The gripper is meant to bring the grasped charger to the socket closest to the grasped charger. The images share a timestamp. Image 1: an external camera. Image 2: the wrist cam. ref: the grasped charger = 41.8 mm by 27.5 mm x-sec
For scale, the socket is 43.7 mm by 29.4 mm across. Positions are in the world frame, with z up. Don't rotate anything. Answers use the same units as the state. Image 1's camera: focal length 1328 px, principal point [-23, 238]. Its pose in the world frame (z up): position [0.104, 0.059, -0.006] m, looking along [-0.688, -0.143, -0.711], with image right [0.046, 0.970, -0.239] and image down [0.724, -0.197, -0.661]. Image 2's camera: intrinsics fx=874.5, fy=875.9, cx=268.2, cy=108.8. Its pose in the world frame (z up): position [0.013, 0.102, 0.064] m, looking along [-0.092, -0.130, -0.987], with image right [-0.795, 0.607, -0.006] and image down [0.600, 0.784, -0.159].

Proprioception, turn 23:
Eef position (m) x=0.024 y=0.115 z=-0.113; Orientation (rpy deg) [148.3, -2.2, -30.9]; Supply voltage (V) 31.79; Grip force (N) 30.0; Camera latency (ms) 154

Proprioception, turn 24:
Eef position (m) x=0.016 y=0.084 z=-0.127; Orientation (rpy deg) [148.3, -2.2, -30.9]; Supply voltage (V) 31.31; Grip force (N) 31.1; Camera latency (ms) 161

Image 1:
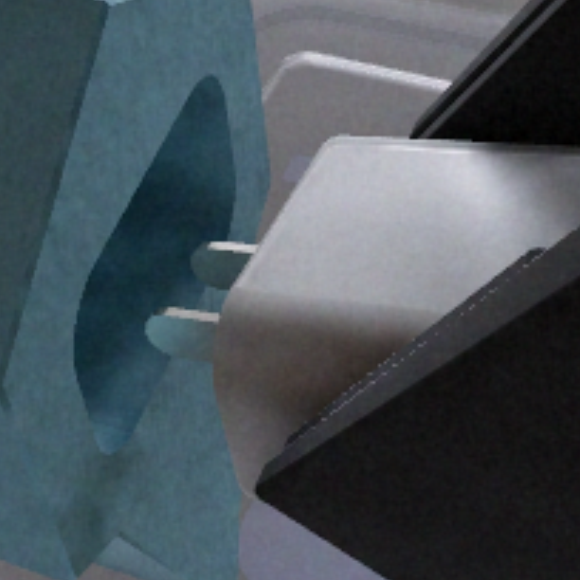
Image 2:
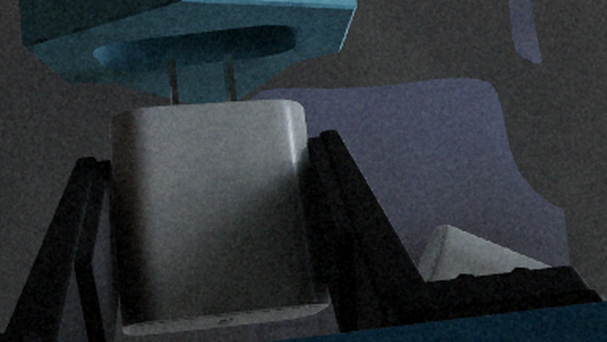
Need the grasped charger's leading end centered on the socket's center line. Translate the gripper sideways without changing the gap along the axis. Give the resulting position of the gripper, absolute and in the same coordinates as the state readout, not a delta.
x=0.016 y=0.084 z=-0.121
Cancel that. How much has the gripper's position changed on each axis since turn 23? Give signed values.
x=-0.008 y=-0.031 z=-0.014
